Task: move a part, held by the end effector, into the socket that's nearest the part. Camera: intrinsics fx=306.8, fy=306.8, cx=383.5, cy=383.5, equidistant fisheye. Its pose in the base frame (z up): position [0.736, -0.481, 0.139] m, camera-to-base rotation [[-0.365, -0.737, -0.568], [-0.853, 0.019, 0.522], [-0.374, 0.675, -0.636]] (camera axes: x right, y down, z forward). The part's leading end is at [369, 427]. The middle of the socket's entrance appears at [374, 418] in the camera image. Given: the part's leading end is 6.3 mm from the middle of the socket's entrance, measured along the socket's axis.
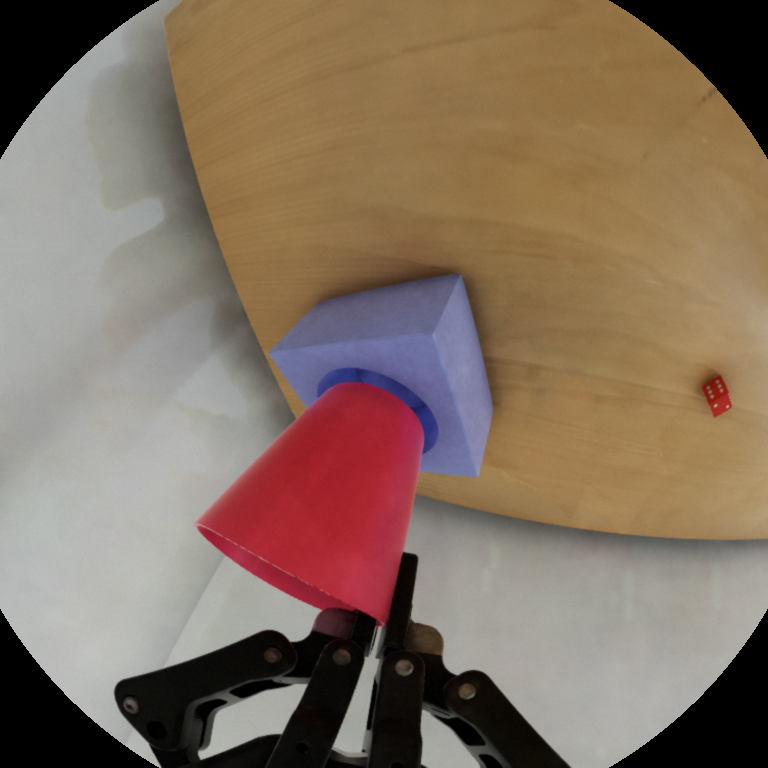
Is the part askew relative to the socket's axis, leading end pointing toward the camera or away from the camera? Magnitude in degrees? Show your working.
If it were straight, the part would be seen about 59° from end-on
It's seen about 51° from end-on
Its back end leans 59 - 51 = 8° toward the camera, so its leading end points away from the camera
Answer: away, 8°
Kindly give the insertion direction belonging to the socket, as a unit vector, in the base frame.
[0.00, 0.00, -1.00]
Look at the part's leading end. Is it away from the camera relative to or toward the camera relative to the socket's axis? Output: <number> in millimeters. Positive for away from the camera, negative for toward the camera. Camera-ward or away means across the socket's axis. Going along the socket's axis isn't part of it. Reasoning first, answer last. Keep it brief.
Leading end at [369, 427], socket at [374, 418]
Gap along the axis ≈ 6.3 mm
Pushed straight in, it lands at [374, 417]
Its miss has a component of 0.5 px toward the camera
Scale that way ≈ 1.07 px/mm
Offset = 0.5 / 1.07 = 0.5 mm
Answer: -0.5
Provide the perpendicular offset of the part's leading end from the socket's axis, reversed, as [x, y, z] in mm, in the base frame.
[-0.5, 0.1, 0.0]
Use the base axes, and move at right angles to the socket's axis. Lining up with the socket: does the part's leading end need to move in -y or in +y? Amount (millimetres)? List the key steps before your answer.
Move right ≈ 0.2 mm, along [-0.65, -0.76, 0.00]
Move away from the camera ≈ 0.4 mm, along [-0.76, 0.65, 0.00]
y: 0.2 × -0.76 + 0.4 × 0.65 = 0.1 mm
Answer: +y, 0.1 mm
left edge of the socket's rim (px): [317, 387]
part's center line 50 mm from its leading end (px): [324, 510]
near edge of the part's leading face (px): [388, 390]
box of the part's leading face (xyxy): [319, 381, 424, 463]
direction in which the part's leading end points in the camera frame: [0.33, -0.60, 0.73]
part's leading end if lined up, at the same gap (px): [369, 427]
